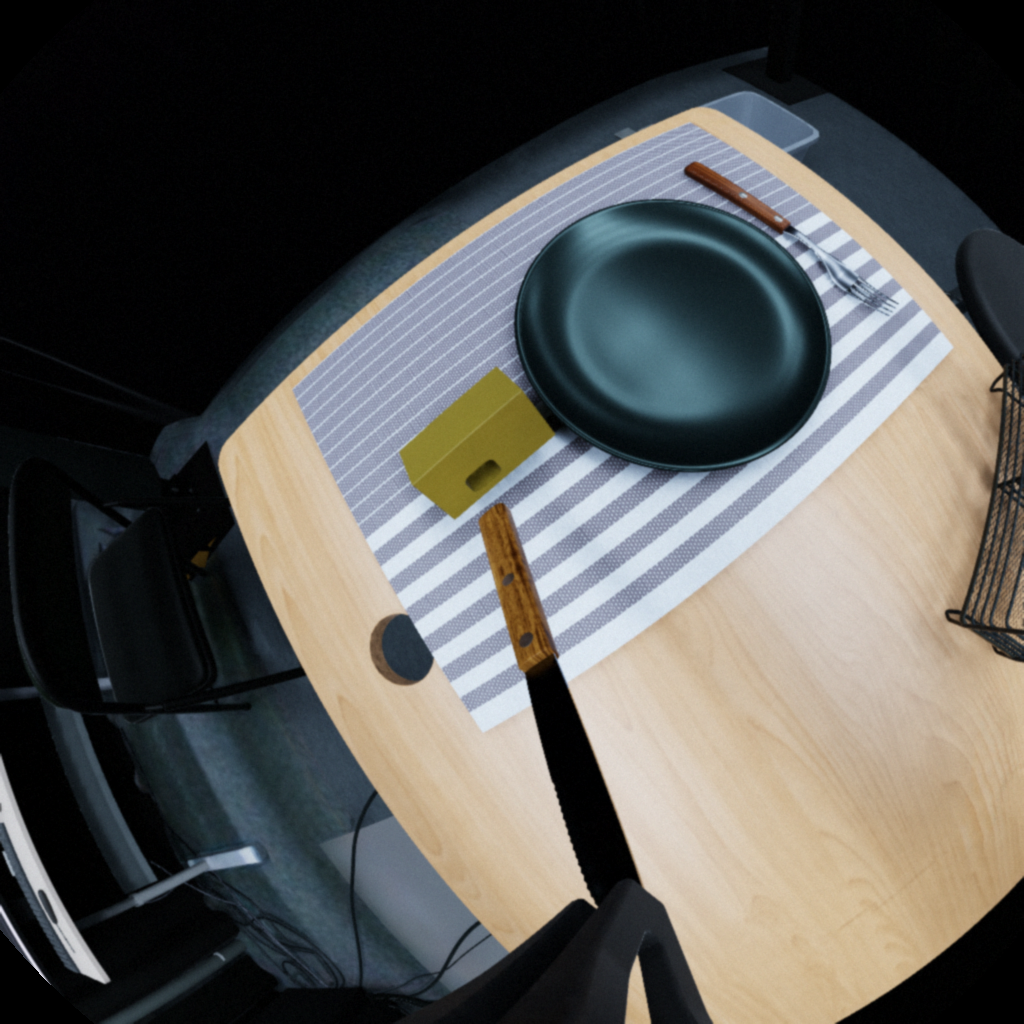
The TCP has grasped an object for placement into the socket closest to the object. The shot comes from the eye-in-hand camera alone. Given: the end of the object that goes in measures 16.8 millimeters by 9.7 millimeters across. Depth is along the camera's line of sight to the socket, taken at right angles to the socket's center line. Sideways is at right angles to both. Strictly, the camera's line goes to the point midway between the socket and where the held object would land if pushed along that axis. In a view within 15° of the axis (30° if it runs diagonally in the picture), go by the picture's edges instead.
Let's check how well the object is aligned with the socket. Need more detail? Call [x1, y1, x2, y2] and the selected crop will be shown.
[410, 400, 610, 600]
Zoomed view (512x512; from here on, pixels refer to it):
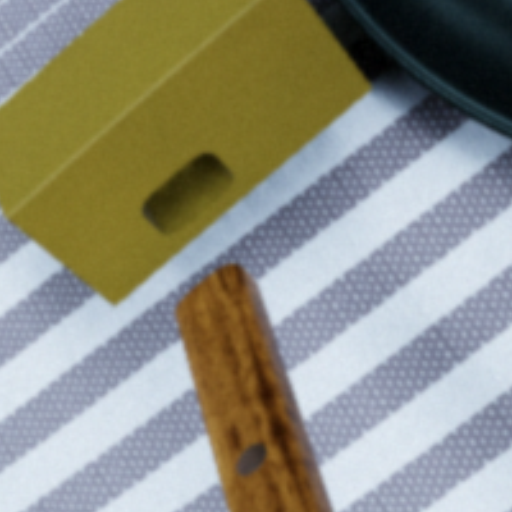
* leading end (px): (213, 291)
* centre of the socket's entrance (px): (187, 194)
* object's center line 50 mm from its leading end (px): (263, 448)
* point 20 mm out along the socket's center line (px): (222, 248)
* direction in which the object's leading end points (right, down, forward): [-0.19, -0.51, 0.84]

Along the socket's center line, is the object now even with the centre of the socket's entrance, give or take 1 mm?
no
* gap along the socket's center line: 21.7 mm
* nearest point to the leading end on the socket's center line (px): (225, 253)
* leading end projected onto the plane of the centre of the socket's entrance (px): (177, 231)
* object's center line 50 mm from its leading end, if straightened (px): (319, 466)

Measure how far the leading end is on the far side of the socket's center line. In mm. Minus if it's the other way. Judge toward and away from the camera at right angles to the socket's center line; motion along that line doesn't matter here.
7.0

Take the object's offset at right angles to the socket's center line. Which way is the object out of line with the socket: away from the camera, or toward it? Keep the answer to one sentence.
It is out of line away from the camera.

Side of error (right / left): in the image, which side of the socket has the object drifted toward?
Left

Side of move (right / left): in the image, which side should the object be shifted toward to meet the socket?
Right

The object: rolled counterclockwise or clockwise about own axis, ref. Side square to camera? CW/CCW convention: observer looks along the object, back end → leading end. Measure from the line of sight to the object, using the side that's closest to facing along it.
counterclockwise

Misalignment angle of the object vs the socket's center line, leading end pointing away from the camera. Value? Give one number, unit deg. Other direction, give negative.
12

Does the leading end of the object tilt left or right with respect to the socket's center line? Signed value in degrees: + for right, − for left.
7
